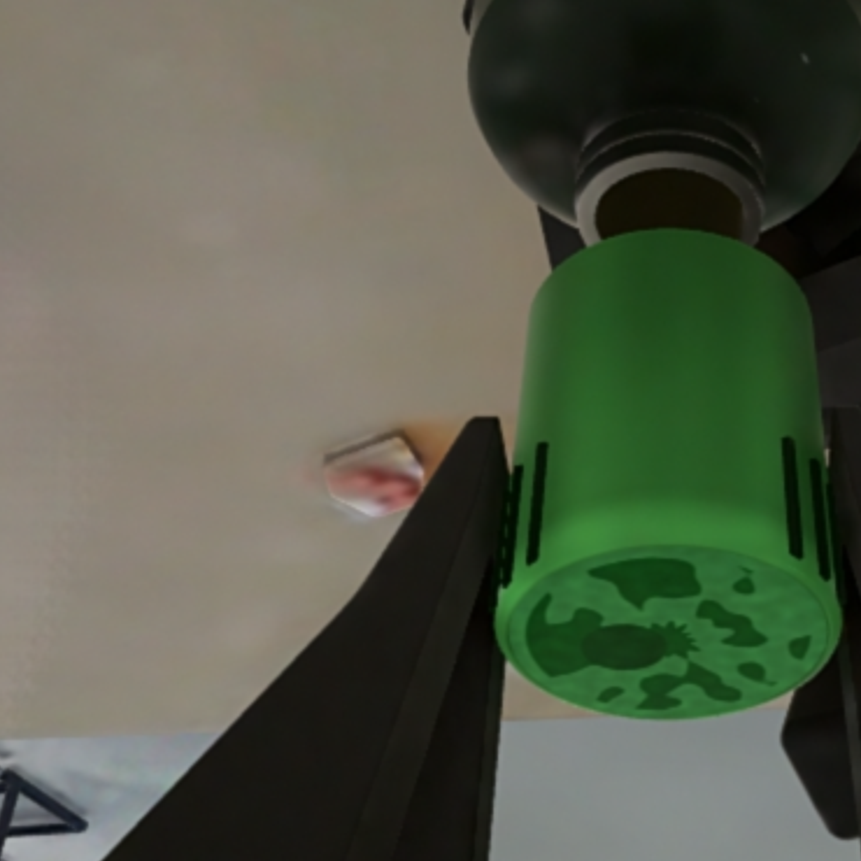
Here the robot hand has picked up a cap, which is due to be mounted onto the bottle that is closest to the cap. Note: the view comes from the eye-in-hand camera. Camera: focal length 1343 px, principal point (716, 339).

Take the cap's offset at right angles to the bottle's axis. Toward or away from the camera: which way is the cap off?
Away from the camera
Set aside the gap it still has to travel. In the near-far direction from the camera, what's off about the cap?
It's too far from the camera.
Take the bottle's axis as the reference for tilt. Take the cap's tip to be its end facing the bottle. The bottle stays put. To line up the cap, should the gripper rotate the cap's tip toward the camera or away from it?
Rotate the tip 5° toward the camera.
